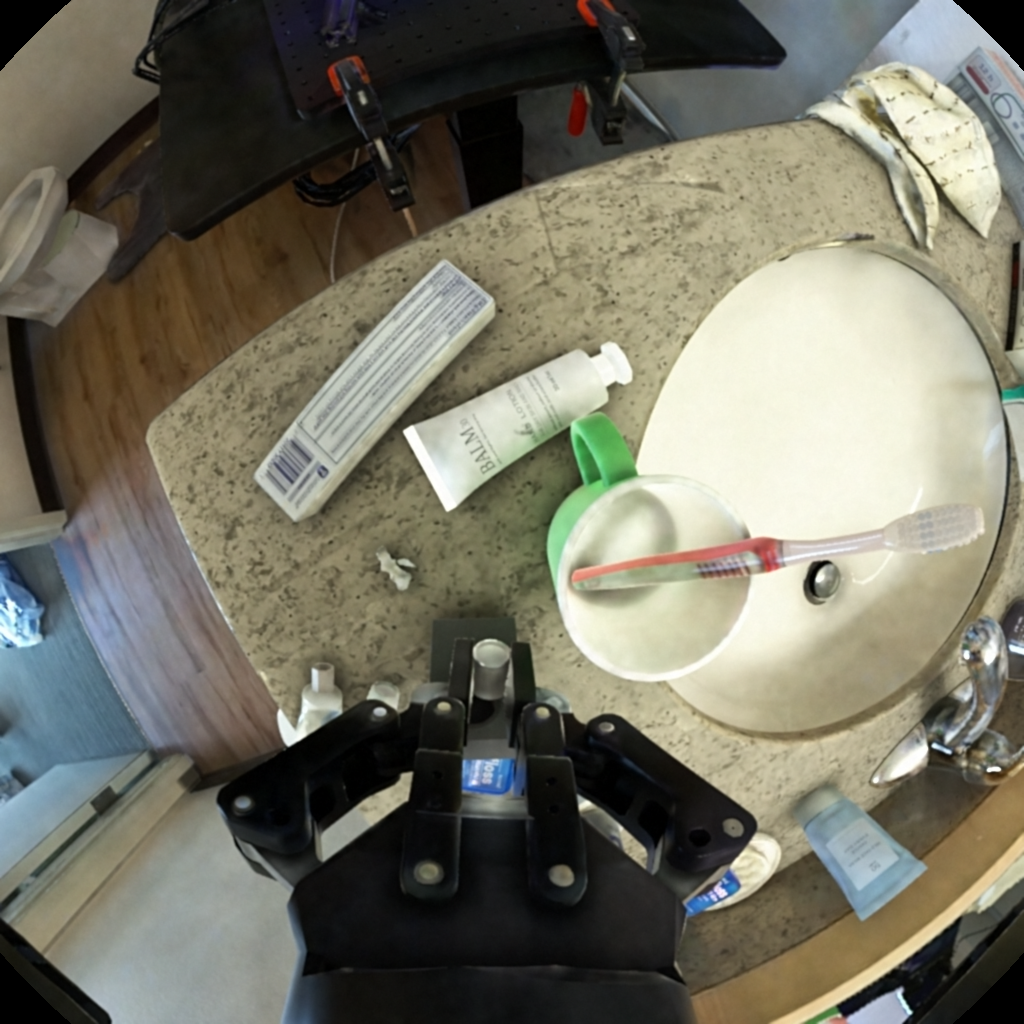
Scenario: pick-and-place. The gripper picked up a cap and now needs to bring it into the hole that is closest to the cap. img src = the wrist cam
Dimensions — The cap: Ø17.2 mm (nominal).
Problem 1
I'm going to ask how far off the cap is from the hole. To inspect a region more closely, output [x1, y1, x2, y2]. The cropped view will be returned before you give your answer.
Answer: [410, 630, 540, 760]
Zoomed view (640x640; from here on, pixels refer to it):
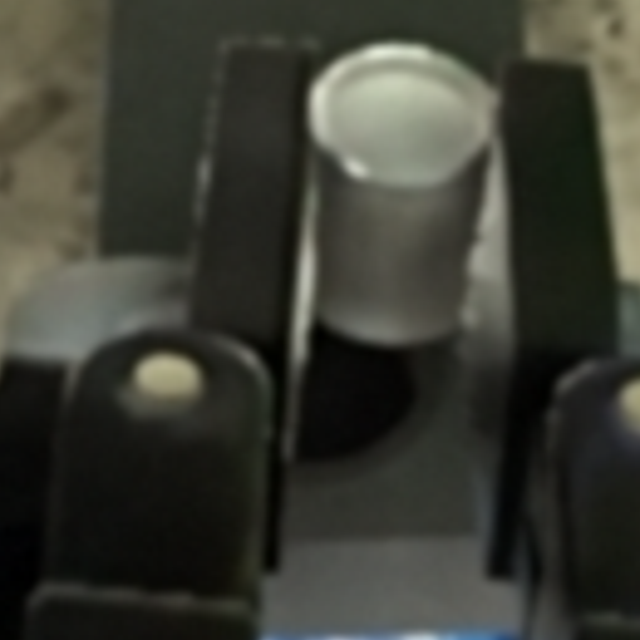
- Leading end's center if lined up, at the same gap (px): (296, 251)
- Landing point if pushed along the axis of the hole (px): (392, 371)
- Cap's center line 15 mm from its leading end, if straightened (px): (390, 161)
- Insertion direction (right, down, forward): [-0.03, 0.79, 0.62]
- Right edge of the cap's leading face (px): (500, 263)
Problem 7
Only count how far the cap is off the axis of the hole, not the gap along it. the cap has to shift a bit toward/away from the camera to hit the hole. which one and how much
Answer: away, 1.4 mm
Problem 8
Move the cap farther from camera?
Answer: Yes
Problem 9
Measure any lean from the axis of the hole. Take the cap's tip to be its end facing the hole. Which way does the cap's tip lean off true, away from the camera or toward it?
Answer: Toward
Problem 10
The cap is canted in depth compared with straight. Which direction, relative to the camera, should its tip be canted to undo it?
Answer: Away from the camera
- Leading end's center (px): (391, 263)
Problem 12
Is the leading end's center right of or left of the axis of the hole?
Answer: Right
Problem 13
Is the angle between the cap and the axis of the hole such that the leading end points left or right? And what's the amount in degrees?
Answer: Left, 4°
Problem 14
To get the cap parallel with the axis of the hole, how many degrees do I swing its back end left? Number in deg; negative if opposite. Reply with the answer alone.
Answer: 4
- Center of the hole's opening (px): (305, 360)
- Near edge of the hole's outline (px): (308, 464)
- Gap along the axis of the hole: 18.6 mm
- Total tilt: 9°
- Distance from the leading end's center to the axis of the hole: 7.6 mm
